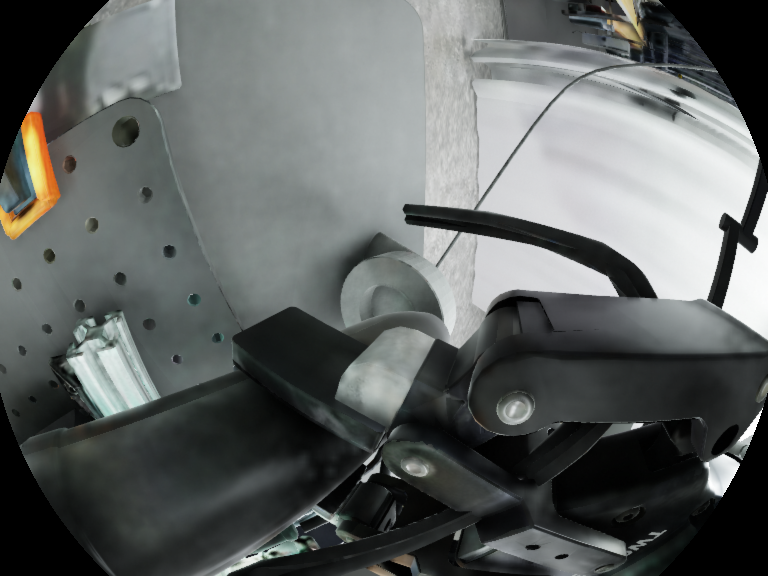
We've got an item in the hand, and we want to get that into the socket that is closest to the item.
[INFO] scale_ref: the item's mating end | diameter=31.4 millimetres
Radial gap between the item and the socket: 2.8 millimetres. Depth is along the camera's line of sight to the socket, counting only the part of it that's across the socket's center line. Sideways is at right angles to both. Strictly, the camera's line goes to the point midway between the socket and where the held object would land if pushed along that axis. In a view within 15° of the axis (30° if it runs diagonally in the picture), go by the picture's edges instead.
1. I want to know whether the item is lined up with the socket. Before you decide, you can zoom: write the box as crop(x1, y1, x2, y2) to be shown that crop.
crop(240, 160, 640, 560)
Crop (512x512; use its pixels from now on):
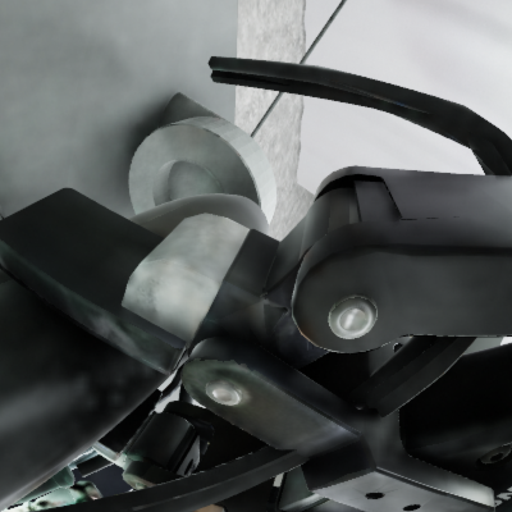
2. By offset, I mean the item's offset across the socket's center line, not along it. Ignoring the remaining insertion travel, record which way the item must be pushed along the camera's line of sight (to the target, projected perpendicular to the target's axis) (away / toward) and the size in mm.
Away, 17 mm
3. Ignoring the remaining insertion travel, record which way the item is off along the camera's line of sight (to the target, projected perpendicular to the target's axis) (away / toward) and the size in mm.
Toward, 17 mm
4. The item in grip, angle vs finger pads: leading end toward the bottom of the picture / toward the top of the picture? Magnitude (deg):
1° down
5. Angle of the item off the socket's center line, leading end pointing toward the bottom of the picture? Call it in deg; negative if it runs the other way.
+5
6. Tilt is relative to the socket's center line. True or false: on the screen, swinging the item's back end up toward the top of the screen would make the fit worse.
True
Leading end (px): (239,226)
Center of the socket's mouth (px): (187,201)
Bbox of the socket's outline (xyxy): [152, 159, 226, 240]
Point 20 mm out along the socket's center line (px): (159,218)
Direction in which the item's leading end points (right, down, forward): [0.55, -0.16, 0.82]
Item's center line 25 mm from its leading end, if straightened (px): (208,257)
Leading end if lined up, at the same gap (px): (179,206)
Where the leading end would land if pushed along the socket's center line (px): (246,220)
